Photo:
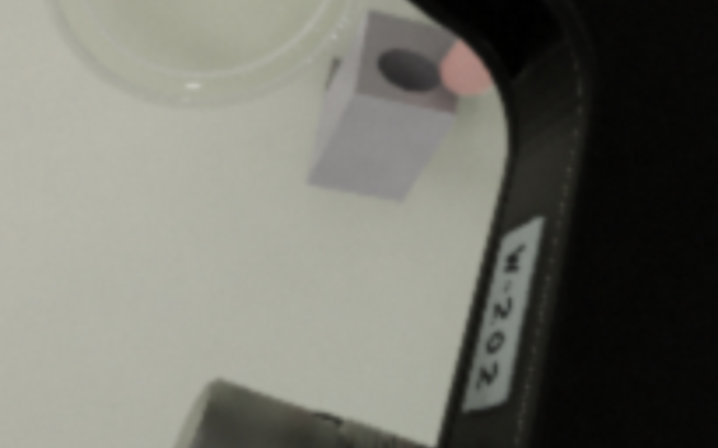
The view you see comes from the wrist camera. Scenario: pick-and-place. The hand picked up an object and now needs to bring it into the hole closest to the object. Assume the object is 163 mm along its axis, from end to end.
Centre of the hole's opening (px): [409, 70]
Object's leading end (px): [456, 84]
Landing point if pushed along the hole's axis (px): [453, 88]
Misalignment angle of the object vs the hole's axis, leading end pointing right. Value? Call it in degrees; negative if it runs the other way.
-8
